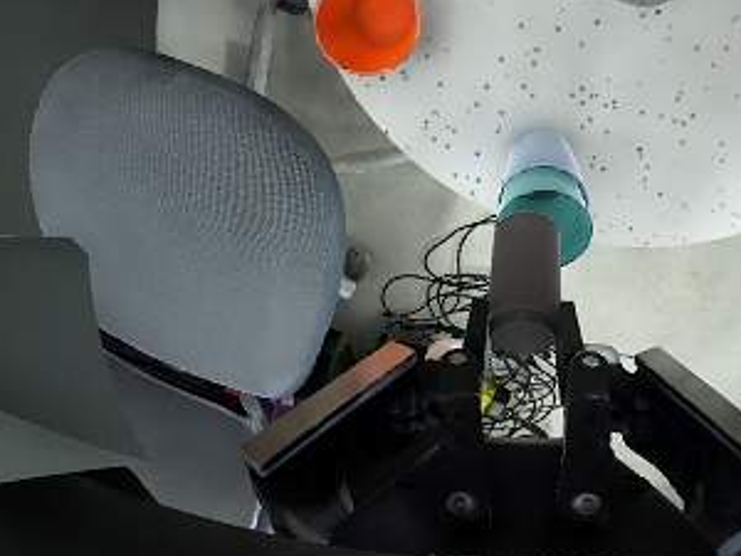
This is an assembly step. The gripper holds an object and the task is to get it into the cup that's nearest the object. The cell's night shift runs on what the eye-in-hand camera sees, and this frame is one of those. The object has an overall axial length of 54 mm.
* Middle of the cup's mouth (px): (543, 232)
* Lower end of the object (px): (527, 229)
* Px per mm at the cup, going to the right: 2.0
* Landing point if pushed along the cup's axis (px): (526, 197)
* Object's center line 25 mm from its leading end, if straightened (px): (527, 265)

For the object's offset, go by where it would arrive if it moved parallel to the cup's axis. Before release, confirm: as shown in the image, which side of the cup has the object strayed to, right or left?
Left

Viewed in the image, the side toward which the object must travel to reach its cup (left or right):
Right

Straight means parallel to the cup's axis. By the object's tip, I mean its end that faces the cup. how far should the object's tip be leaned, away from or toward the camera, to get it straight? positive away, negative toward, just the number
+12.9°

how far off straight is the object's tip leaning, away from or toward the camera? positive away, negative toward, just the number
-12.9°

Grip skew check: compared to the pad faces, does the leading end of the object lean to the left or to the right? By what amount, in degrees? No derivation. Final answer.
Right, 1.1 degrees

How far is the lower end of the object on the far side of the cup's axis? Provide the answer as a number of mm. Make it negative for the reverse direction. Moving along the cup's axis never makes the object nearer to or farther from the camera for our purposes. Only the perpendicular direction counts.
-19.6

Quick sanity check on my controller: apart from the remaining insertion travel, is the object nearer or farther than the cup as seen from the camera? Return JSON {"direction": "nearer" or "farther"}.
{"direction": "nearer"}
